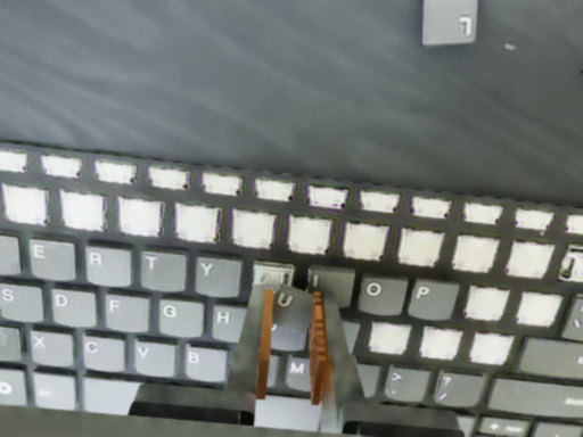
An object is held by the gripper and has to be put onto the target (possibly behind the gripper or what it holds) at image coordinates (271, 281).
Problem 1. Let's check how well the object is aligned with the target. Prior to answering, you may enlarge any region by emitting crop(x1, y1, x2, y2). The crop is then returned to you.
crop(230, 230, 360, 360)
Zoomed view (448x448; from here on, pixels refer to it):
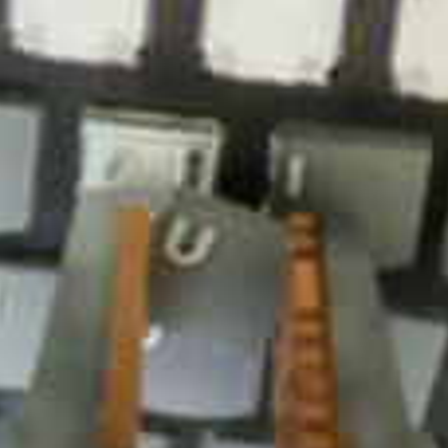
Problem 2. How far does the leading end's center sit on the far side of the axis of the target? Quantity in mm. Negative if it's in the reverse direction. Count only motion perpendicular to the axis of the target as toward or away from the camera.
+5.4
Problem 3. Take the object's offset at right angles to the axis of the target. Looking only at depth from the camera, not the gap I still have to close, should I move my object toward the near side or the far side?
Toward the near side.
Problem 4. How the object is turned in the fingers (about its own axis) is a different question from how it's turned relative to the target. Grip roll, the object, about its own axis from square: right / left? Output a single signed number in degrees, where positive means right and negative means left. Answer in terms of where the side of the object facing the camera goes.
+17.8
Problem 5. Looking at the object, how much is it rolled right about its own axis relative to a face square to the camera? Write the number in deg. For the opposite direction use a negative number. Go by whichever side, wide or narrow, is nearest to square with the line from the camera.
+23.9
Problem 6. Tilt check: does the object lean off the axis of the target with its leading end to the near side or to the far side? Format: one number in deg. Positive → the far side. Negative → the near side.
+0.2
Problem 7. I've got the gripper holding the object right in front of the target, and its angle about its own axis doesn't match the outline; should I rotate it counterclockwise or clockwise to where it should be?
Rotate it 17.8° counterclockwise.
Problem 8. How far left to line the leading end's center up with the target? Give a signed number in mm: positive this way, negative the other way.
+7.5
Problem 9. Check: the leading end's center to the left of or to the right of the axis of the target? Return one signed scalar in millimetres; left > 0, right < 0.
-7.5
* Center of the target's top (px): (144, 177)
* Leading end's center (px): (215, 270)
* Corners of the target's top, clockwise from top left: (81, 111), (220, 126), (206, 240), (70, 226)
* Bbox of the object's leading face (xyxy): [112, 180, 319, 356]
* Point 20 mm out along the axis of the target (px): (134, 288)
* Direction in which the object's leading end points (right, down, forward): [0.00, -0.41, 0.91]
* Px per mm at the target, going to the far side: 8.6
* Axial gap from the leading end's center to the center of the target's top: 7.8 mm
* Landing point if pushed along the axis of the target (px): (216, 227)
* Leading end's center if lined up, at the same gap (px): (141, 218)
